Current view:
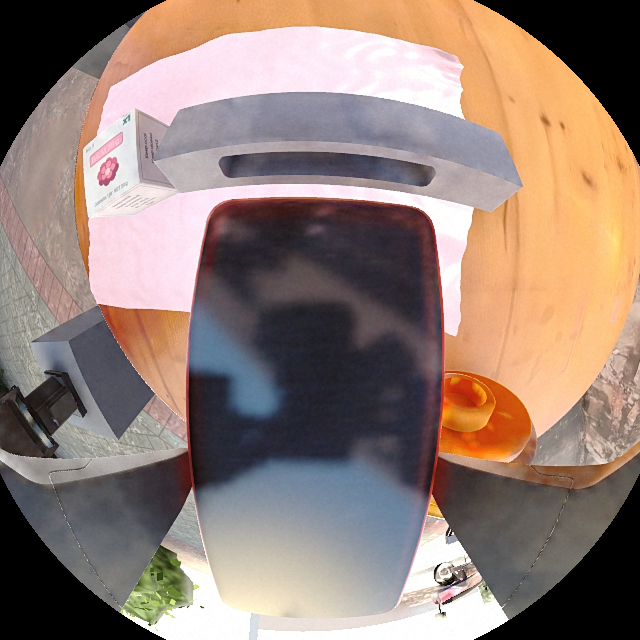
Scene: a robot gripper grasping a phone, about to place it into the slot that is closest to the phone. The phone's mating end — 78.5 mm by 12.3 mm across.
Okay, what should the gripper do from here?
Tilt the phone's tail end 3° away from the viewer, pivoting on its leading end. Move the phone 1.7 mm to the right and 5.1 mm toward the viewer. Then guide it straight in.
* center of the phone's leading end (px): (322, 202)
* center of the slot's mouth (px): (328, 164)
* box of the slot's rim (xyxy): [218, 151, 435, 185]
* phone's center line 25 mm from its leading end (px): (319, 268)
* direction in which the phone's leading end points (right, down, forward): [0.03, -0.99, 0.16]
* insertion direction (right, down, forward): [0.03, -0.99, 0.10]
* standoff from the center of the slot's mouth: 13.8 mm
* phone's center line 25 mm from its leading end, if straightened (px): (319, 270)
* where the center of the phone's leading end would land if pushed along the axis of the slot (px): (323, 173)
